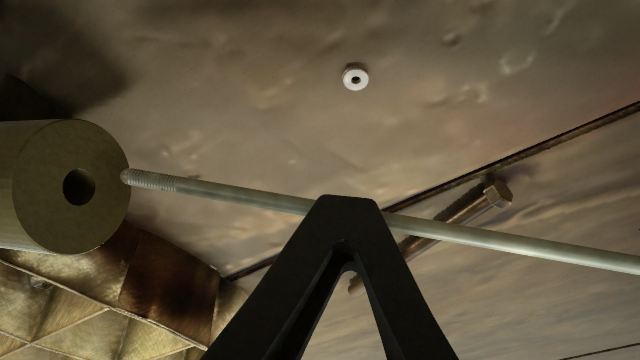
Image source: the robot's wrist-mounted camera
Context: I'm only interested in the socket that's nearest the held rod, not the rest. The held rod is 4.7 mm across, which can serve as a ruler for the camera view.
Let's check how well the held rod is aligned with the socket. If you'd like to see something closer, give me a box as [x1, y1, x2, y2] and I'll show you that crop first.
[40, 70, 200, 230]
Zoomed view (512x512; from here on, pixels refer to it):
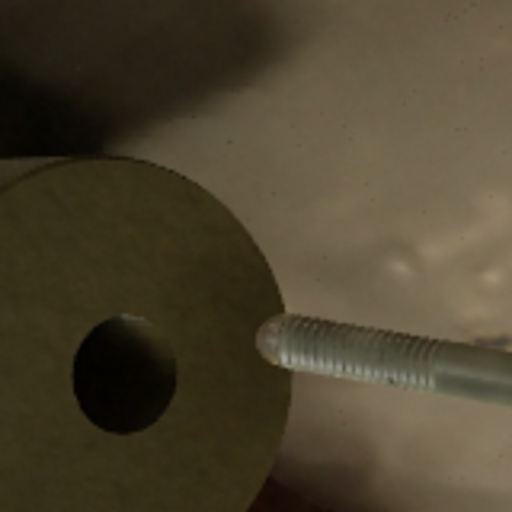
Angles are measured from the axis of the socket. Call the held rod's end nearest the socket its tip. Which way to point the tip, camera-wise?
Away from the camera.
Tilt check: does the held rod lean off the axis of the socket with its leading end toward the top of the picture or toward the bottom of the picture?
Up
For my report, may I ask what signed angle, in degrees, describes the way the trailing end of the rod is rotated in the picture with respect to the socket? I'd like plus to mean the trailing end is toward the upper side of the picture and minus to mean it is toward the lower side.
-8°
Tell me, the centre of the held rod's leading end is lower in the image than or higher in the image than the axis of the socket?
Higher
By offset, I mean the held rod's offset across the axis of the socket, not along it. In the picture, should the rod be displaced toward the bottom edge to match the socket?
Yes
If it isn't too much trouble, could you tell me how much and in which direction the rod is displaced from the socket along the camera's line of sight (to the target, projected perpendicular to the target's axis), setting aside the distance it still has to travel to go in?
2.6 mm away from the camera
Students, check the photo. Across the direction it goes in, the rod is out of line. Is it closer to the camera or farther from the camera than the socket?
Farther
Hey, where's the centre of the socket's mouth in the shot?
(126, 375)
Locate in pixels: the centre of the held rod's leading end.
(263, 336)
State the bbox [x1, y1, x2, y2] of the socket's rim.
[72, 315, 176, 434]
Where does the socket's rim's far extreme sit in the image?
(177, 375)
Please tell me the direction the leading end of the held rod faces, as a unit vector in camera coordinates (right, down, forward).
[-0.98, -0.17, 0.08]
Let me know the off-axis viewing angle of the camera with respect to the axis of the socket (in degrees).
39
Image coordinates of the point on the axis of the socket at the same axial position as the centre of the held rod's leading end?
(236, 379)
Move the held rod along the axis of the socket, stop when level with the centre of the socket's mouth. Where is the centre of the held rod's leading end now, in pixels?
(154, 333)
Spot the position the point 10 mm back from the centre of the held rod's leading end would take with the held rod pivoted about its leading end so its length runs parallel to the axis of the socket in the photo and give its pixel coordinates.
(354, 338)
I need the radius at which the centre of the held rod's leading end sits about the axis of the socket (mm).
4.5
